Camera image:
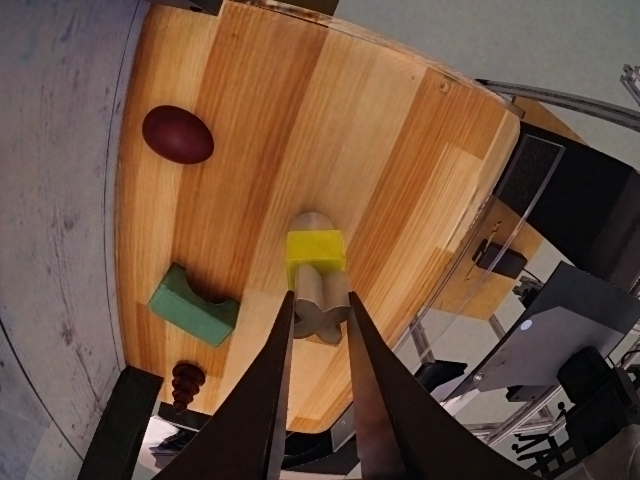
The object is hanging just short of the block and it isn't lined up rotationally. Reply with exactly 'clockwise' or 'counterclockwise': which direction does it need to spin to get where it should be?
counterclockwise
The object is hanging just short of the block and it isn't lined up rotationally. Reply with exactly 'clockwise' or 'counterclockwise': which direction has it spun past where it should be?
clockwise
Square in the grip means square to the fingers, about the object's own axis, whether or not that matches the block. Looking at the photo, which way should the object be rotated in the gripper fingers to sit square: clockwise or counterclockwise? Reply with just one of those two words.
counterclockwise
